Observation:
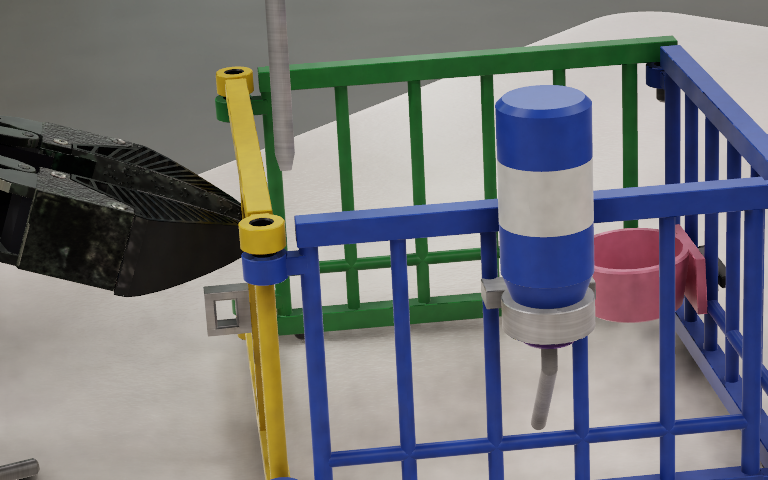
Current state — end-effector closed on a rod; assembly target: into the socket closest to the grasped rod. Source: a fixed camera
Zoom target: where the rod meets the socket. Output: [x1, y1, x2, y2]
[150, 60, 390, 300]
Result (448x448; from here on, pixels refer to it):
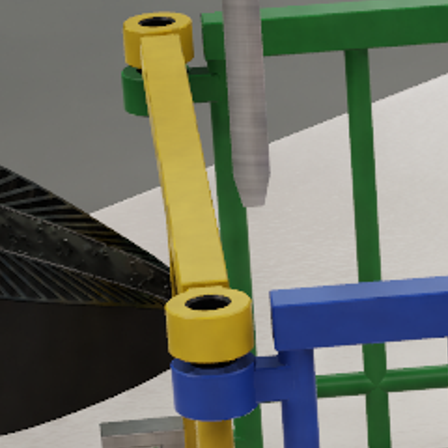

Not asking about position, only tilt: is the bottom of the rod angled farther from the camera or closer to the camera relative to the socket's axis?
Closer

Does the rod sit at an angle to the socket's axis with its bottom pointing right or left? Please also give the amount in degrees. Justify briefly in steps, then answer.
Bottom at (253, 205)
30 mm back along its center line: (241, 19)
If it were straight, that would be at (241, 26)
The difference has a component of 1.2 px right
At about 6.29 px/mm, that's 1.2 / 6.29 = 0.2 mm
Its top leans asin(0.2 / 30) = 0° that way
Final answer: 0°

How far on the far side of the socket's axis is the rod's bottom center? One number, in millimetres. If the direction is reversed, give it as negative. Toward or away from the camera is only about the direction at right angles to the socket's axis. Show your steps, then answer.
Bottom at (253, 205), socket at (208, 302)
Gap along the axis ≈ 15.9 mm
Pushed straight in, it lands at (260, 298)
Its miss has a component of 0.5 px farther from the camera
Scale that way ≈ 2.13 px/mm
Offset = 0.5 / 2.13 = 0.2 mm
Final answer: 0.2

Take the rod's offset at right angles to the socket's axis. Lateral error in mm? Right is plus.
8.5 mm

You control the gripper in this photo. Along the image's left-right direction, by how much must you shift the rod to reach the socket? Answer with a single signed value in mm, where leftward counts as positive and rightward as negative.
+8.5 mm

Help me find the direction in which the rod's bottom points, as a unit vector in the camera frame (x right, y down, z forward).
[0.06, 0.99, 0.15]

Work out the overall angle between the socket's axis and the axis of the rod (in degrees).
12

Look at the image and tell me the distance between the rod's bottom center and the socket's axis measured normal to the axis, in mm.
8.5
